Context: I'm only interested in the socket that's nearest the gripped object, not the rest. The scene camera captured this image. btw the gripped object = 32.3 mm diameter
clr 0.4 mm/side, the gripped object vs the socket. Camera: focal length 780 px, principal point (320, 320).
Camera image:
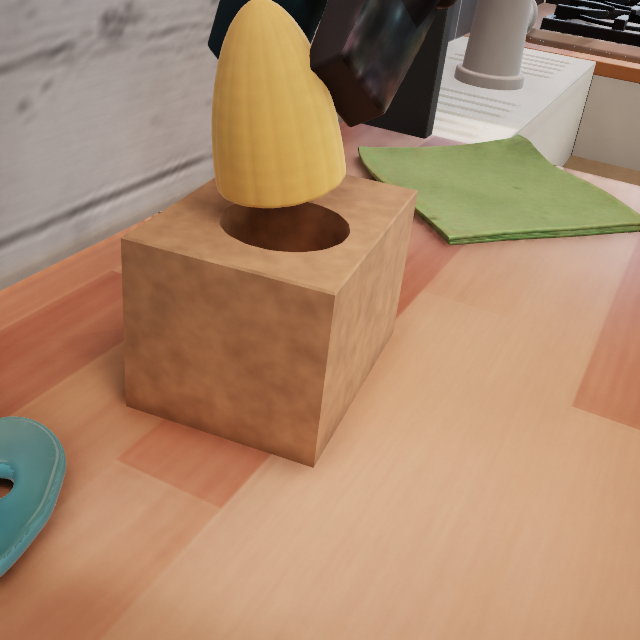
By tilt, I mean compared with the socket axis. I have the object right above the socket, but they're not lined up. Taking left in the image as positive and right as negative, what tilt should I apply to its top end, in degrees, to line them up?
-11°
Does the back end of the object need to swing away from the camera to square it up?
Yes
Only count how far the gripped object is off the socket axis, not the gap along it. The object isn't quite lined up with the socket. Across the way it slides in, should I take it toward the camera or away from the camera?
toward
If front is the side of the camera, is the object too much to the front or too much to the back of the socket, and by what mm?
Too much to the back, 3.2 mm.
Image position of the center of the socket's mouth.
(285, 223)
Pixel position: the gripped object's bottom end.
(281, 177)
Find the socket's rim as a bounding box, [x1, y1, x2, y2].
[219, 198, 349, 251]
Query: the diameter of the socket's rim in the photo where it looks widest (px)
132 px
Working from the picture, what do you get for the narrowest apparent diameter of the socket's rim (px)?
53 px
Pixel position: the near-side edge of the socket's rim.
(282, 251)
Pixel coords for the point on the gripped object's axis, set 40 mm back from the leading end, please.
(258, 12)
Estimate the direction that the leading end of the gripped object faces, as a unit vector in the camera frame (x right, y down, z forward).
[0.10, 0.79, 0.61]
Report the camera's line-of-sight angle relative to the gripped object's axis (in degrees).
63°
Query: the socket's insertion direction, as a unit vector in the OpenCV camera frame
[-0.10, 0.86, 0.50]
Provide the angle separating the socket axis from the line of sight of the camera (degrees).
66°
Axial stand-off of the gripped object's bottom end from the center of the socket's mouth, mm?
10.9 mm
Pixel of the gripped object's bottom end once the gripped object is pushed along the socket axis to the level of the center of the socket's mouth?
(278, 217)
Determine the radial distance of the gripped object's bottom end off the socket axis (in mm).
3.7 mm
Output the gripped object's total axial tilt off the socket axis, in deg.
13°
